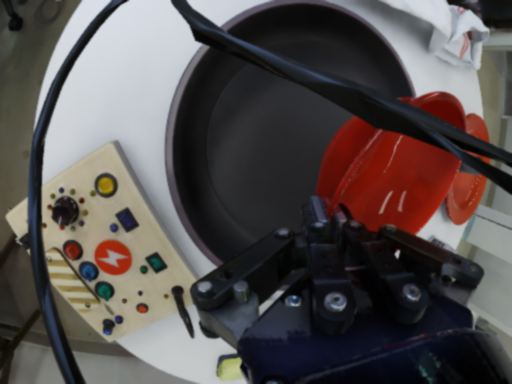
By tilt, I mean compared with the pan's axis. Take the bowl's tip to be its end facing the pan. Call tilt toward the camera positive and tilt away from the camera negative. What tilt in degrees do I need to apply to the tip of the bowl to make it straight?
-6.9°
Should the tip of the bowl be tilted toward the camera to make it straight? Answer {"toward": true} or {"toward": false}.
{"toward": false}
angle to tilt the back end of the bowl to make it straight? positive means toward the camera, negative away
+6.9°
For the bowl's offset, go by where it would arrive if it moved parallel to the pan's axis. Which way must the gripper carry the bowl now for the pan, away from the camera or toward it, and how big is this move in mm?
Toward the camera, 4 mm.
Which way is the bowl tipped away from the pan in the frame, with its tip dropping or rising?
rising
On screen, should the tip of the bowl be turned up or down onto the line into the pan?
down
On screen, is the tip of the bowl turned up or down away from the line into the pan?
up
